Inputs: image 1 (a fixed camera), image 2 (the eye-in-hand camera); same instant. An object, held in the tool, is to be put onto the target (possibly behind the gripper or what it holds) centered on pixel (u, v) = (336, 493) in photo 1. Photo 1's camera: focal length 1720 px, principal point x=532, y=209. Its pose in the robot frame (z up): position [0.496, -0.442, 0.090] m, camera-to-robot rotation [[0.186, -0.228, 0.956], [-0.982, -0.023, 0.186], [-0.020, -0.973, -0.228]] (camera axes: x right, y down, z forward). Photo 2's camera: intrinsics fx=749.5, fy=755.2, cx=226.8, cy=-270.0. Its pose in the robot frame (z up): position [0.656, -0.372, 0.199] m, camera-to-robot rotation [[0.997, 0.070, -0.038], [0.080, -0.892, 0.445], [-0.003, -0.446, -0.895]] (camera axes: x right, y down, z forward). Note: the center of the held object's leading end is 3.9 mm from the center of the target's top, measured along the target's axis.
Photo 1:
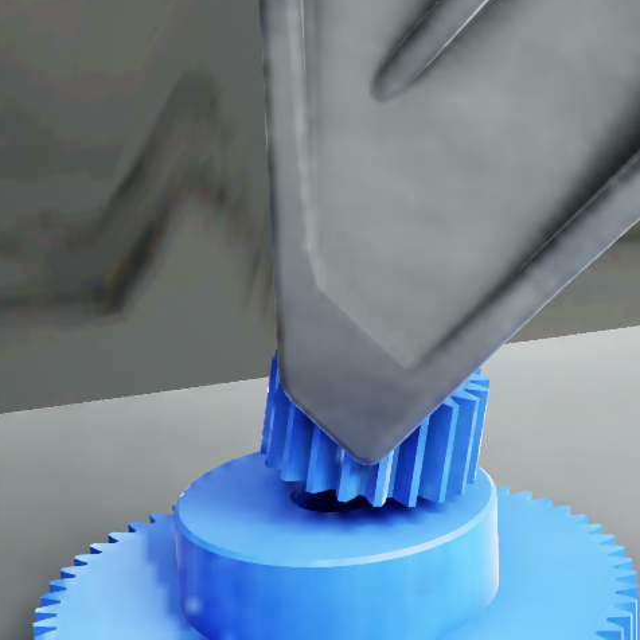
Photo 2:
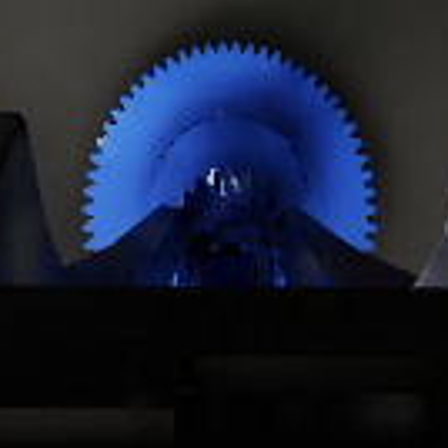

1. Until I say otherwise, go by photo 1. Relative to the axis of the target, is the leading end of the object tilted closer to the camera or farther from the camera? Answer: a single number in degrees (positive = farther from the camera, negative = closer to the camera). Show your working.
If it were straight, the object would be seen about 69° from end-on
It's seen about 68° from end-on
Its tail end leans 69 - 68 = 1° closer to the camera, so its leading end points farther from the camera
Final answer: 1

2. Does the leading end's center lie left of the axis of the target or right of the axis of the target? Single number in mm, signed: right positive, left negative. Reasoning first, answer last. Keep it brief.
Leading end at x=368, y=461, target at x=336, y=493
Gap along the axis ≈ 3.9 mm
Pushed straight on, it lands at x=370, y=495
Its miss has a component of 33.8 px right
Scale that way ≈ 9.63 px/mm
Offset = 33.8 / 9.63 = 3.5 mm
Final answer: 3.5
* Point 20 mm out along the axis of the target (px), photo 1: x=327, y=310
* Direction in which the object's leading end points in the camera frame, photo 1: [-0.16, 0.96, 0.23]
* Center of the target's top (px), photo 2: x=229, y=206
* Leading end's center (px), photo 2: x=227, y=231
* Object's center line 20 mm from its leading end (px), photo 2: x=229, y=273
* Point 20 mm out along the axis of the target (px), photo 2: x=229, y=220
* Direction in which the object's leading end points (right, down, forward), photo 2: [-0.01, 0.28, 0.96]
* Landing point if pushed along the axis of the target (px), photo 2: x=227, y=228
